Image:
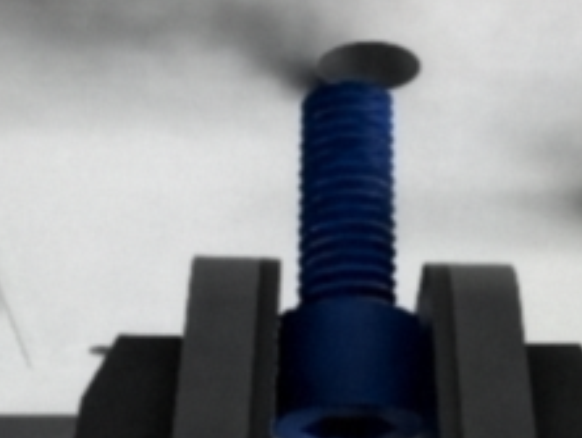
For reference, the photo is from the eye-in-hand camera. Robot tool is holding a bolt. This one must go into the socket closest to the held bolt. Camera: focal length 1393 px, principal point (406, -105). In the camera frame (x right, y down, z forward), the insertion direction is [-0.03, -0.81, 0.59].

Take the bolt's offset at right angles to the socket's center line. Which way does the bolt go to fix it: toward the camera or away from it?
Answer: Toward the camera, 3 mm.
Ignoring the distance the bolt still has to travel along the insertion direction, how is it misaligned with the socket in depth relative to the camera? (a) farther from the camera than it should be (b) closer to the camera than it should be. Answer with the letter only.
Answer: a
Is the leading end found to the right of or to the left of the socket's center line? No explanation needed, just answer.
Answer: Left
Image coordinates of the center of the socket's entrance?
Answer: (368, 68)
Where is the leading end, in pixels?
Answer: (346, 101)
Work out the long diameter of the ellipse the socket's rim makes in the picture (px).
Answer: 102 px
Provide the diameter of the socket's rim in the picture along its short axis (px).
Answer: 49 px
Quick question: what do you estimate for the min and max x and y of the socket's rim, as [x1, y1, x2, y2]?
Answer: [316, 43, 418, 92]
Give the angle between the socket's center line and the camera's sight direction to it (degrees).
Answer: 61 degrees
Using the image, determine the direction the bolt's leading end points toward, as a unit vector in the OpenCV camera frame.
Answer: [-0.03, -0.80, 0.59]
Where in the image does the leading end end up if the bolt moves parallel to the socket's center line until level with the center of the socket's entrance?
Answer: (346, 84)
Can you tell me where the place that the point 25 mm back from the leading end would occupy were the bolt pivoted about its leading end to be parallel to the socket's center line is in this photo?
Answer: (347, 388)
